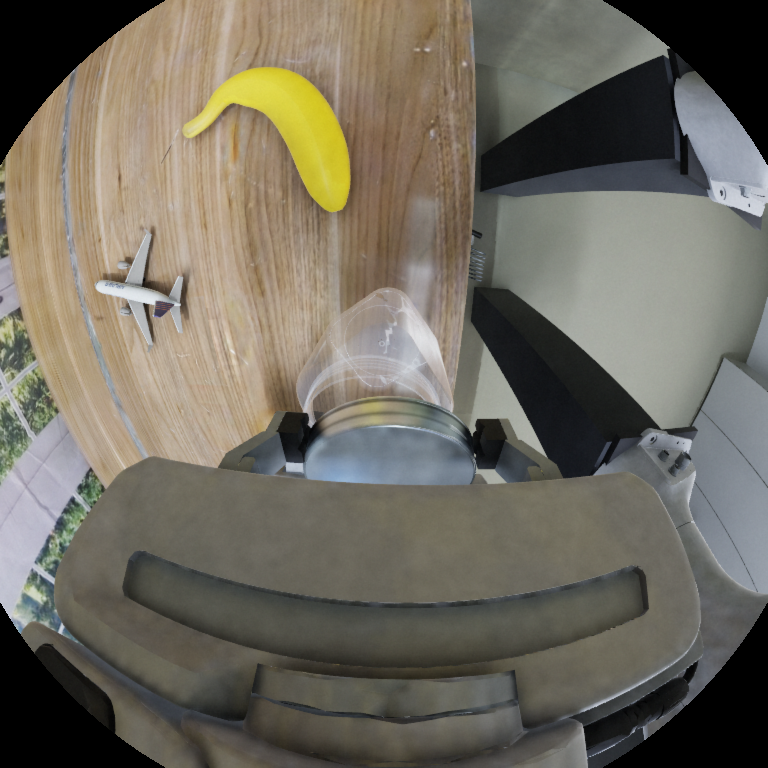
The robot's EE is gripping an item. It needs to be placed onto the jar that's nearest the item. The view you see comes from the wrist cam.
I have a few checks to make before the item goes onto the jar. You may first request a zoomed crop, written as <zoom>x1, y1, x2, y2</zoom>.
<zoom>280, 250, 640, 610</zoom>
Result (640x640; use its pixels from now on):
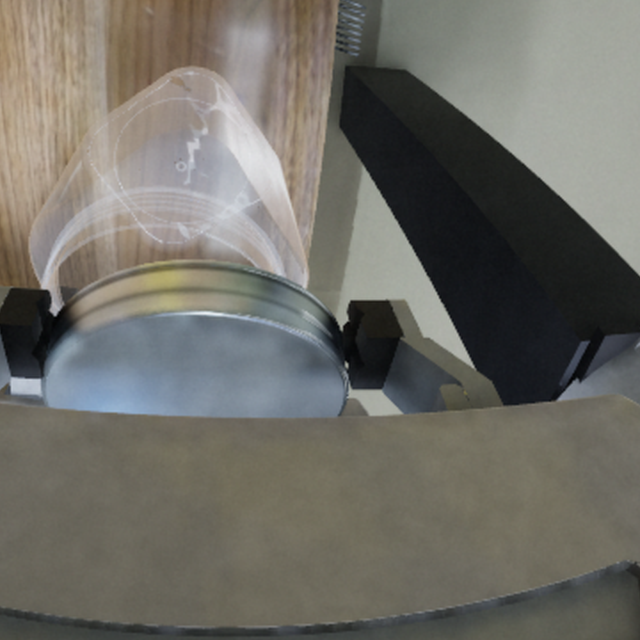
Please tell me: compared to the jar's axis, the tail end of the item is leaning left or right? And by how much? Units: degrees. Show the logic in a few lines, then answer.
Leading end at (195,365)
10 mm back along its center line: (194,395)
If it were straight, that would be at (194,391)
The difference has a component of 1.2 px right
At about 3.71 px/mm, that's 1.2 / 3.71 = 0.3 mm
Its tail end leans asin(0.3 / 10) = 2° that way, so its leading end points left
Answer: right, 2°
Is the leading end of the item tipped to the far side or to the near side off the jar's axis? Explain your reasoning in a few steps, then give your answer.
Leading end at (195,365)
10 mm back along its center line: (194,395)
If it were straight, that would be at (194,391)
The difference has a component of 4.4 px to the far side
At about 2.49 px/mm, that's 4.4 / 2.49 = 1.8 mm
Its tail end leans asin(1.8 / 10) = 10° that way, so its leading end points to the near side
Answer: near side
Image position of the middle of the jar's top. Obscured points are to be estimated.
(159,333)
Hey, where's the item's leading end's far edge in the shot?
(185,434)
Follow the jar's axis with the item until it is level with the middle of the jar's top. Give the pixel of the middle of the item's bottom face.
(196,335)
